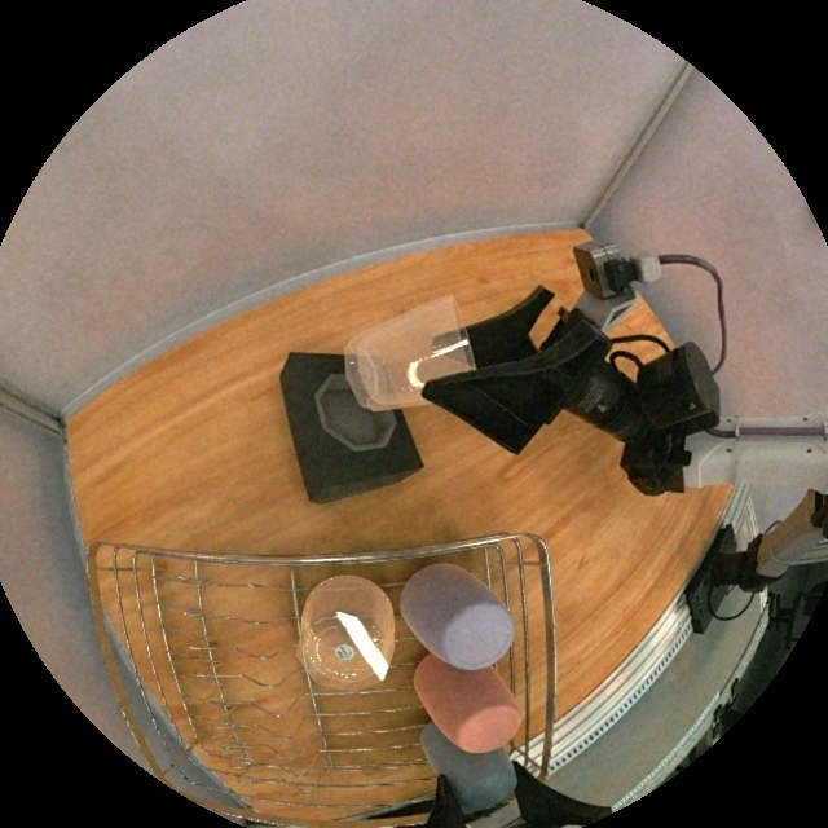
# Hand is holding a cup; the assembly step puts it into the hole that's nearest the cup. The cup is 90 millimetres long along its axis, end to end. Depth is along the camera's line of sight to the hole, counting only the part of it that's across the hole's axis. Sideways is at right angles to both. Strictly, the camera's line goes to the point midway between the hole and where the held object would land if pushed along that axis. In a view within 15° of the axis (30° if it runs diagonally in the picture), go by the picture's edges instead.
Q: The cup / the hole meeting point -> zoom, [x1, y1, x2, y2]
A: [240, 160, 540, 460]
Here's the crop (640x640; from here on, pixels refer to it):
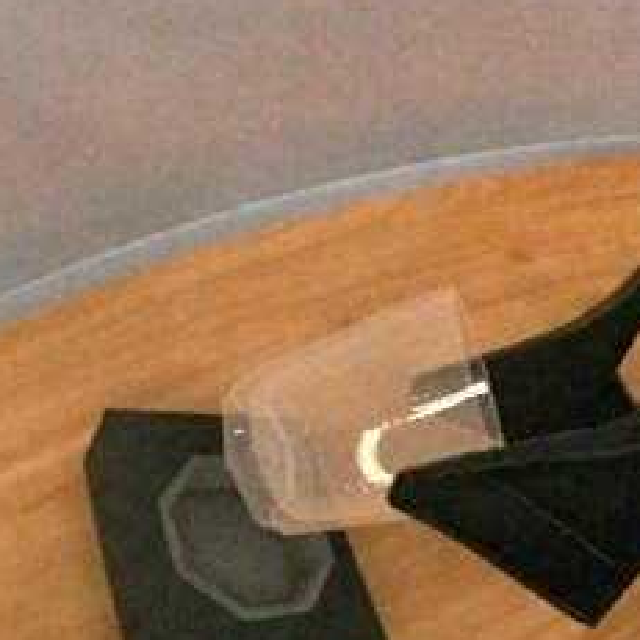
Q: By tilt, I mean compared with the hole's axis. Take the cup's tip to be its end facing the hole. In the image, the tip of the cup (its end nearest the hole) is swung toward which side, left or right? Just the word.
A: left
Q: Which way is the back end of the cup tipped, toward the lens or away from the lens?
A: Away from the lens
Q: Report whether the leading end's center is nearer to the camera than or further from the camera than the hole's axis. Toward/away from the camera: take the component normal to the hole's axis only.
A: Further
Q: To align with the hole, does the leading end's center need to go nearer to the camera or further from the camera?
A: Nearer
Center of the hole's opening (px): [250, 531]
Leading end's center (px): [263, 455]
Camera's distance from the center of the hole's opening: 27.4 cm
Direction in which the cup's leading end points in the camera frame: [-0.93, 0.21, 0.29]
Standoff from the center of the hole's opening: 25.0 mm
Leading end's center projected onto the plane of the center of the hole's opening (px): [236, 488]
